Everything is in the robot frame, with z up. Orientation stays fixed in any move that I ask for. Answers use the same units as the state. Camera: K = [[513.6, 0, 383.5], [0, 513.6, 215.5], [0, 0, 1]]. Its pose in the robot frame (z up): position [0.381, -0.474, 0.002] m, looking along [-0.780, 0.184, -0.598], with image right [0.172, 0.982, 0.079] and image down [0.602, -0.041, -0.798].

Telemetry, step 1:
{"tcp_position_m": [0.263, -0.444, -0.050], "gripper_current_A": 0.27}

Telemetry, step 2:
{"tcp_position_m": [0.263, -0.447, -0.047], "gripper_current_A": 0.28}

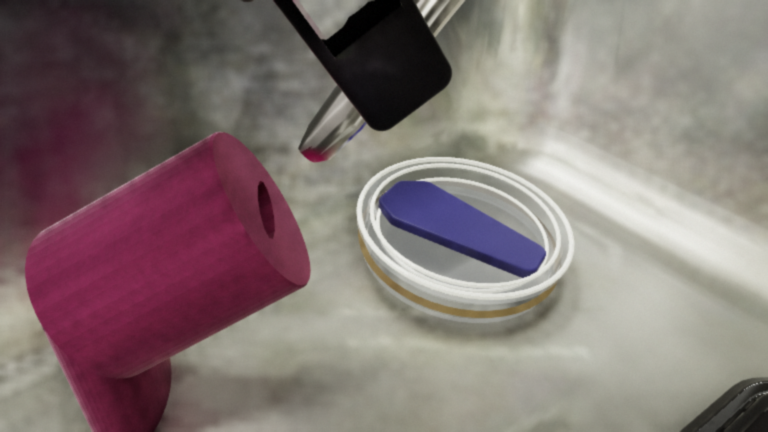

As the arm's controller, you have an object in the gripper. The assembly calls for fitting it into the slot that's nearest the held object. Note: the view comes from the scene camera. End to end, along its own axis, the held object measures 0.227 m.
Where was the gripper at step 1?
[0.263, -0.444, -0.050]
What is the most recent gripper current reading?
0.28 A
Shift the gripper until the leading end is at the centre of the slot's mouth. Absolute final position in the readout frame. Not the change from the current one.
[0.268, -0.458, -0.060]
